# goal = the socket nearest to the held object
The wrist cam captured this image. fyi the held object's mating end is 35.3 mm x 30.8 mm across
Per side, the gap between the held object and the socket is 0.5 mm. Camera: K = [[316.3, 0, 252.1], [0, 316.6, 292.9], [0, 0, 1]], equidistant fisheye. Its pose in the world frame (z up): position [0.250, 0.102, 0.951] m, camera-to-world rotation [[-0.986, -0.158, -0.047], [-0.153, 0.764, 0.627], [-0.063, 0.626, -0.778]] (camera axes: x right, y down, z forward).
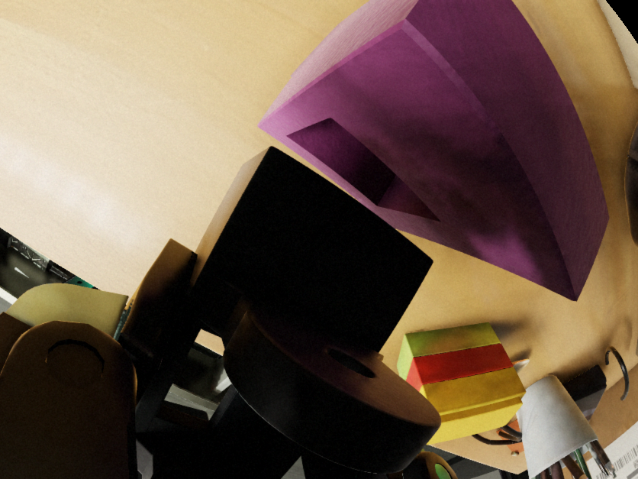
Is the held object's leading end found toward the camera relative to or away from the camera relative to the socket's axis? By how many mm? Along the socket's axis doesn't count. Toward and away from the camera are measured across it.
Toward, 17.1 mm

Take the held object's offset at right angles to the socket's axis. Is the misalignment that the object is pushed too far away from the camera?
No

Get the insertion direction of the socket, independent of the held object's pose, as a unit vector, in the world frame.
[-0.39, -0.84, -0.38]

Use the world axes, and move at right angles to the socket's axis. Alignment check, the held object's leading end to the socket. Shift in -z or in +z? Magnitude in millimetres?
-z, 14.1 mm
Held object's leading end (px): (331, 201)

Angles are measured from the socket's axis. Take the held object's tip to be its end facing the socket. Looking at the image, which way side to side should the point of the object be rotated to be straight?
Right
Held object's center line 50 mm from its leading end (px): (215, 401)
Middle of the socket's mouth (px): (359, 172)

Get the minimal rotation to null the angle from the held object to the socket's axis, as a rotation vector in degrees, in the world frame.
[-2, 2, -3]
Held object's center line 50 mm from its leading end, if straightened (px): (203, 392)
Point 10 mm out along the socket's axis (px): (339, 203)

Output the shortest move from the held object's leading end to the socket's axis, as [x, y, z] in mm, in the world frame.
[-4.8, 8.6, -14.1]
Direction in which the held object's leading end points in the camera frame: [0.48, -0.86, -0.19]
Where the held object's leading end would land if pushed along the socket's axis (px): (365, 148)
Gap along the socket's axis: 13.7 mm

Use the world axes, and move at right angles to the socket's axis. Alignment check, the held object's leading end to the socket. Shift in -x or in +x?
-x
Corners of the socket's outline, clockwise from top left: (285, 135), (330, 117), (442, 222), (375, 206)
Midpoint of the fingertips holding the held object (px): (246, 323)

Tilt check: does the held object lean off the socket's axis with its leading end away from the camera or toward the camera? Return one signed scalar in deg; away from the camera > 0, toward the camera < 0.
1
